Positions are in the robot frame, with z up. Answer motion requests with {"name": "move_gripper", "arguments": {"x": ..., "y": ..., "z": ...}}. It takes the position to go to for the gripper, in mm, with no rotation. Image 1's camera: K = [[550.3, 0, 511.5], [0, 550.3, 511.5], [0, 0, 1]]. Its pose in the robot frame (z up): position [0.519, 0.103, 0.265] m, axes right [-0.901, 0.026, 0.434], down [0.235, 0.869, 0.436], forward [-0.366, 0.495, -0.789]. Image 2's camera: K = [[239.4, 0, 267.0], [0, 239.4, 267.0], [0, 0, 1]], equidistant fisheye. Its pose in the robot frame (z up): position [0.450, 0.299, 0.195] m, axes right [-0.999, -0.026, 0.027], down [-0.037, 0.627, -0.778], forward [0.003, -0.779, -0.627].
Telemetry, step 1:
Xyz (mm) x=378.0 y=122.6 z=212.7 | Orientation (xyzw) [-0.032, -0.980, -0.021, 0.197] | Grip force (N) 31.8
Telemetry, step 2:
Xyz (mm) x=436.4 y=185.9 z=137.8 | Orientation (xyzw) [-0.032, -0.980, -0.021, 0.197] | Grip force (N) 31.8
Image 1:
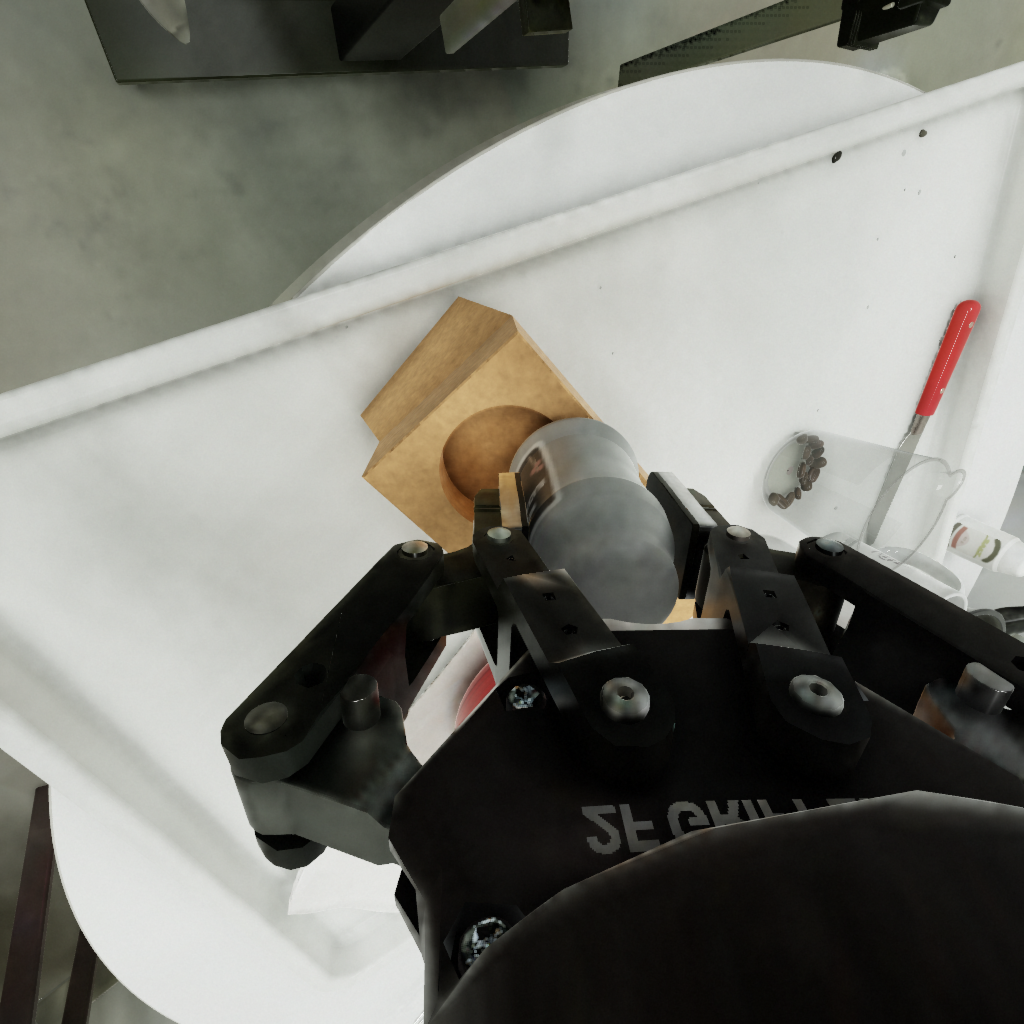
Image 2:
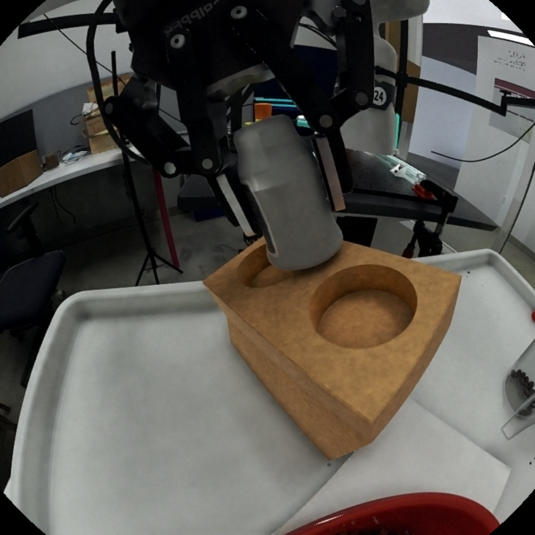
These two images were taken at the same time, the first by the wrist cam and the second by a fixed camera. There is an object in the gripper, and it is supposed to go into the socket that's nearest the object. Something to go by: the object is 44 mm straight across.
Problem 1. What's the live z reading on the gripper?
137.8
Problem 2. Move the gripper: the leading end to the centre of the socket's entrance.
{"name": "move_gripper", "arguments": {"x": 454.8, "y": 184.0, "z": 125.0}}
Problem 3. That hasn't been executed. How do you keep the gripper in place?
{"name": "move_gripper", "arguments": {"x": 436.4, "y": 185.9, "z": 137.8}}
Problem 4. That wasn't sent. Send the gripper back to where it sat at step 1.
{"name": "move_gripper", "arguments": {"x": 378.0, "y": 122.6, "z": 212.7}}
